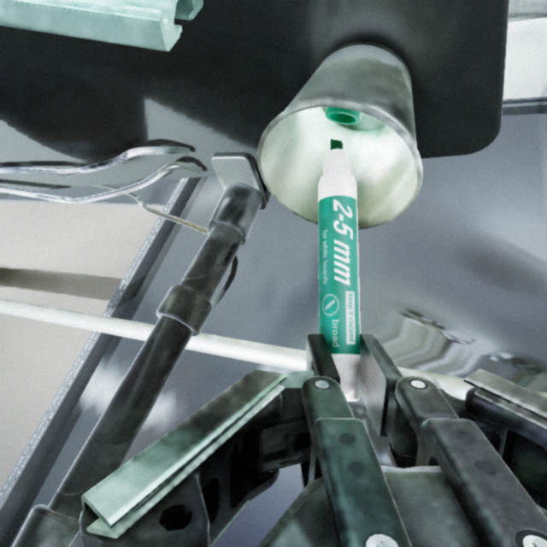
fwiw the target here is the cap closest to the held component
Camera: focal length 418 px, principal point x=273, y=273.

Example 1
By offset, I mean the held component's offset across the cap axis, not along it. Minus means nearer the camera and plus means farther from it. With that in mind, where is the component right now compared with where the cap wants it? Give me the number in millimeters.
-5 mm

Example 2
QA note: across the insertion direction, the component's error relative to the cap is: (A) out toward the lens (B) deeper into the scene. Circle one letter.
A

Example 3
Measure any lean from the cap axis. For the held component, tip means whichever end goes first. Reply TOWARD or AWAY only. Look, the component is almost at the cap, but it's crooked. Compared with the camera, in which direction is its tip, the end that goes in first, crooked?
AWAY

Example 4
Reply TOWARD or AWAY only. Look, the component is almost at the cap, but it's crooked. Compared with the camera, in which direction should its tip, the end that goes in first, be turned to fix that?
TOWARD

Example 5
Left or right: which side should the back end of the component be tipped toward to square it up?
Left

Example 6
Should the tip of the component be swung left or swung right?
It should be swung right.

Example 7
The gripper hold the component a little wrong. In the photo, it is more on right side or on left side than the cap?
Left side
